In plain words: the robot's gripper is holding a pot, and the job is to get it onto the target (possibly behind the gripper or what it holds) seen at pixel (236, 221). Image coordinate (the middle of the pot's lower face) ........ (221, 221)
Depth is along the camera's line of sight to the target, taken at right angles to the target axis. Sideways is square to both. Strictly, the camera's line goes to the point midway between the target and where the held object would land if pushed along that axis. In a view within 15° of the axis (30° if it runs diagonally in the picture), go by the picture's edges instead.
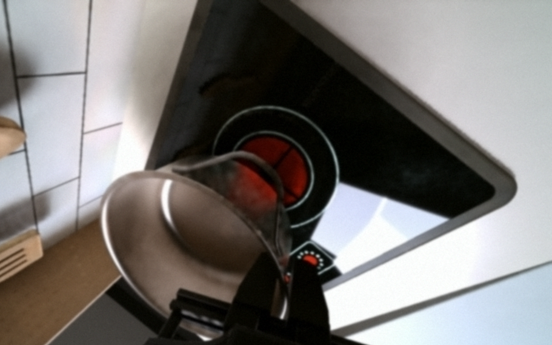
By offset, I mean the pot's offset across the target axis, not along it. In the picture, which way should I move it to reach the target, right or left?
right
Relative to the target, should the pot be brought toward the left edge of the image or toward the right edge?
It should be brought toward the right edge.
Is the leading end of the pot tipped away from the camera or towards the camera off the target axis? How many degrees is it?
Away, 4 degrees
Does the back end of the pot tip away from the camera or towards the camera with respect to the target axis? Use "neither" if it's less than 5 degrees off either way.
neither
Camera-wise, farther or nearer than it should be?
Nearer
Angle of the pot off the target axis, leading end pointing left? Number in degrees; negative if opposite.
1
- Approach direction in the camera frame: [0.41, -0.48, 0.77]
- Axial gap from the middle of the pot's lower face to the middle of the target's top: 21 mm
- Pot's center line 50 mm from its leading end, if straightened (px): (181, 269)
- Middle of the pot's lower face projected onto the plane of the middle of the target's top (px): (233, 206)
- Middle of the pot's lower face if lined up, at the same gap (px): (225, 236)
